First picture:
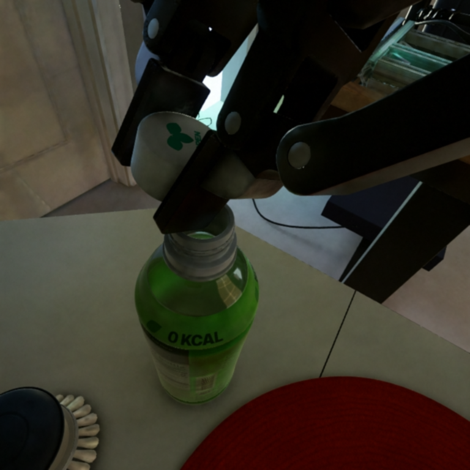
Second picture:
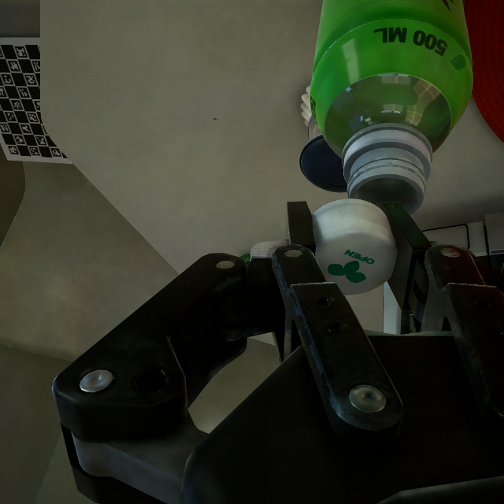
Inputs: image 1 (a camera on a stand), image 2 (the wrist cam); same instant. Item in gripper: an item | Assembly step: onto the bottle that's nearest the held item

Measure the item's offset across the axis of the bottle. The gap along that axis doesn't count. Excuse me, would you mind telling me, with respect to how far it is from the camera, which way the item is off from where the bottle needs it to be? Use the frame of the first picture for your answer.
Too far from the camera
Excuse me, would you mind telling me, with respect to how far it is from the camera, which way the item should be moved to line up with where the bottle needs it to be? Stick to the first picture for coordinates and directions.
Nearer the camera
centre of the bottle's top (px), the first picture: [202, 217]
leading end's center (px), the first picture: [172, 176]
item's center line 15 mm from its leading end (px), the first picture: [183, 143]
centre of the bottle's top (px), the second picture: [385, 199]
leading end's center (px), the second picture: [345, 232]
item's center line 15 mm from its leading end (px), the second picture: [351, 261]
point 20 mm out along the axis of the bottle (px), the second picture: [384, 245]
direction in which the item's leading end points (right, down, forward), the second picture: [0.01, -0.67, 0.74]
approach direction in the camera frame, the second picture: [0.17, -0.82, 0.55]
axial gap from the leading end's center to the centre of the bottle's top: 12.7 mm
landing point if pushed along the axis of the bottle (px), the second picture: [347, 204]
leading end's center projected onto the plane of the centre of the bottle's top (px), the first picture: [174, 201]
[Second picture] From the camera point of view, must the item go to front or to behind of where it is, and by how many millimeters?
To front, 3.2 mm
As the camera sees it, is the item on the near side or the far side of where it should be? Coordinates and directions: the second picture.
the far side
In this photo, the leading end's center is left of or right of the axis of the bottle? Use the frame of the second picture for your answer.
left
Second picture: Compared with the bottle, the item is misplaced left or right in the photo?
Left
